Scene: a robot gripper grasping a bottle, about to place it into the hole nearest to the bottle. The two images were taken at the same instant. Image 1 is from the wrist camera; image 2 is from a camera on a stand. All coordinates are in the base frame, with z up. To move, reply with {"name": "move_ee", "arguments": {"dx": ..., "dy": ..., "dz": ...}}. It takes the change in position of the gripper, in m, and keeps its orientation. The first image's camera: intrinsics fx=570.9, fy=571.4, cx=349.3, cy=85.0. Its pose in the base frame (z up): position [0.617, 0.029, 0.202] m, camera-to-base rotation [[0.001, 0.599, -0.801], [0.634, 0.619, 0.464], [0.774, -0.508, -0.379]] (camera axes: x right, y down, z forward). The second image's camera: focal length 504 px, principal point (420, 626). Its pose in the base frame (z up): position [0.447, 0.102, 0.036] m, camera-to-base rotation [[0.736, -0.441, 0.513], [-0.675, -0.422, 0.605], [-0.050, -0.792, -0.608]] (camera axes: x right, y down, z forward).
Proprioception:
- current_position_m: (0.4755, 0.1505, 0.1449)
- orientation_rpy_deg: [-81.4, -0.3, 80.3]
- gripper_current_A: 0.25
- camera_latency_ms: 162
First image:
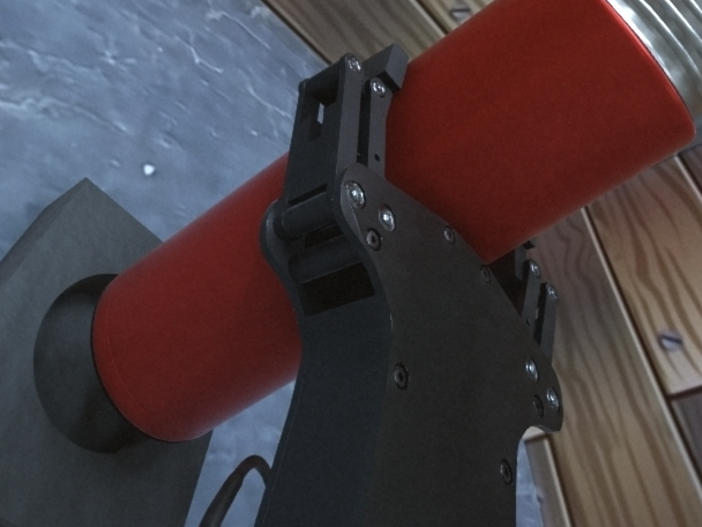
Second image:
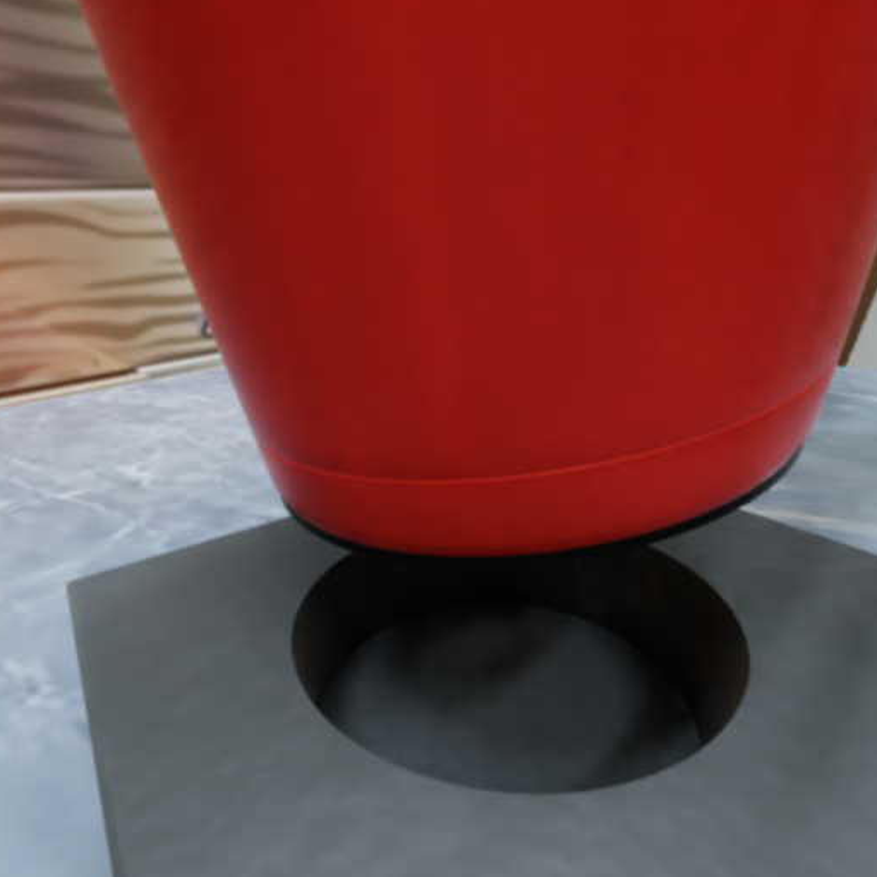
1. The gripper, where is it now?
(0.4755, 0.1505, 0.1449)

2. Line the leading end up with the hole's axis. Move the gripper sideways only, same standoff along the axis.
{"name": "move_ee", "arguments": {"dx": -0.0045, "dy": -0.0042, "dz": 0.0000}}

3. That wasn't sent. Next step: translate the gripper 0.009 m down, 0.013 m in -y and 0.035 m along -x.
{"name": "move_ee", "arguments": {"dx": -0.0350, "dy": -0.0130, "dz": -0.0090}}
